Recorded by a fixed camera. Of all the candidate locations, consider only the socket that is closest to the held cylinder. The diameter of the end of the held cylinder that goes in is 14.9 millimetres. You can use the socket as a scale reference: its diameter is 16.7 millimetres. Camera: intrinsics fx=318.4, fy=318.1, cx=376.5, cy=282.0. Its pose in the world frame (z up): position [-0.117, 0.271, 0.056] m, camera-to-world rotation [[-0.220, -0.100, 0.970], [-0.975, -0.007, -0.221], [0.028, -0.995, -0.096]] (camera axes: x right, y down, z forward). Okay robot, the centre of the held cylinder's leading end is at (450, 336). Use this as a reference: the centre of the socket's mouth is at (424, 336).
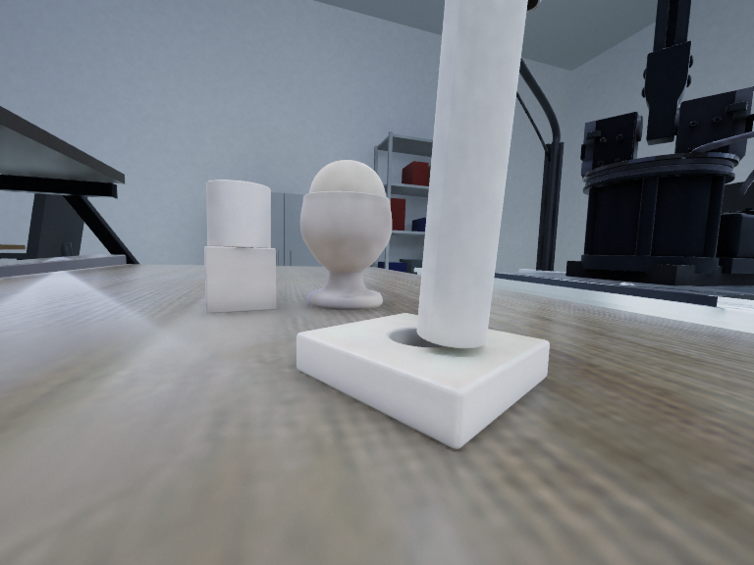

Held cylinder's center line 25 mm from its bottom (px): (464, 220)
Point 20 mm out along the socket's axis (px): (427, 254)
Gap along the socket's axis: 2.3 mm
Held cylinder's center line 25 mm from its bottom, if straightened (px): (456, 220)
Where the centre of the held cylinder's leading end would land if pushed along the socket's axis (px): (450, 346)
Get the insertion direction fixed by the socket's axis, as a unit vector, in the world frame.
[0.00, 0.00, -1.00]
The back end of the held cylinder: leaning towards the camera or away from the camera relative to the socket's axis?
Towards
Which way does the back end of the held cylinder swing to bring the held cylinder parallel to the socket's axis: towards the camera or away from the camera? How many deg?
3 degrees away
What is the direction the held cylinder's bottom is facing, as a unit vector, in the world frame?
[0.08, 0.03, -1.00]
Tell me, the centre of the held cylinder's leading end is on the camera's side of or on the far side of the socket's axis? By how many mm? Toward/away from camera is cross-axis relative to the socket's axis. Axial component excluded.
7.2 mm to the camera's side
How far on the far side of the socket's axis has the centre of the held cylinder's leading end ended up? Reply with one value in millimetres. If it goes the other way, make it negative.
-7.2
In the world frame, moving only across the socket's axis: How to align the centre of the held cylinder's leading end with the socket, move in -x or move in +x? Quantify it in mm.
9.0 mm +x
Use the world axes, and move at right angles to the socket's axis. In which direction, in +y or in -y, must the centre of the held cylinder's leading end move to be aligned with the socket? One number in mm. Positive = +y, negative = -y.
+2.5
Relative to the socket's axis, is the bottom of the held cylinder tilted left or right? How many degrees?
4 degrees left
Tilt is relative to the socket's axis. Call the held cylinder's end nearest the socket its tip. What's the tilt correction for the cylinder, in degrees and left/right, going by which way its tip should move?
4° right
